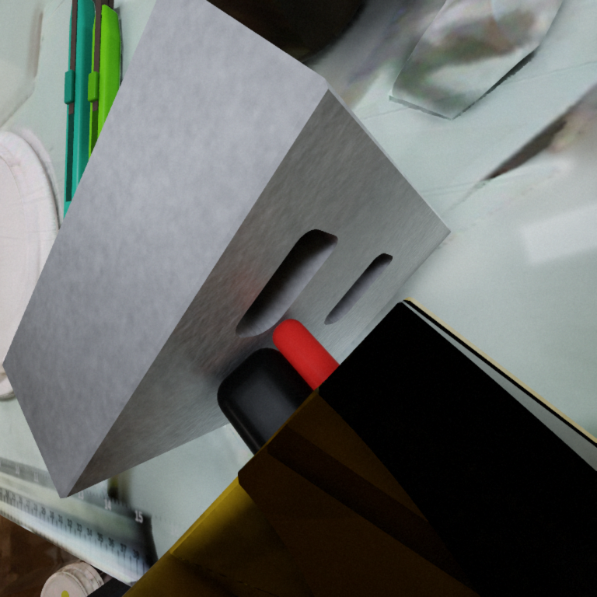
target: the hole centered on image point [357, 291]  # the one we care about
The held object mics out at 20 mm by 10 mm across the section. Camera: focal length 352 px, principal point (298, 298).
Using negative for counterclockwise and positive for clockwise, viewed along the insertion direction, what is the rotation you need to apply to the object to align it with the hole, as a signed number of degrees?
-24.1°
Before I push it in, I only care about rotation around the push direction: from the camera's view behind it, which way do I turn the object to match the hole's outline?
Counterclockwise
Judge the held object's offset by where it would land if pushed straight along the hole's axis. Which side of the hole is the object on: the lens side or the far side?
the lens side
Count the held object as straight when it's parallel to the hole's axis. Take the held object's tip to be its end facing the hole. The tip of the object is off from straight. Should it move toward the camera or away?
away
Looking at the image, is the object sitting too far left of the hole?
Yes
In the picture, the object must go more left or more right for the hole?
More right
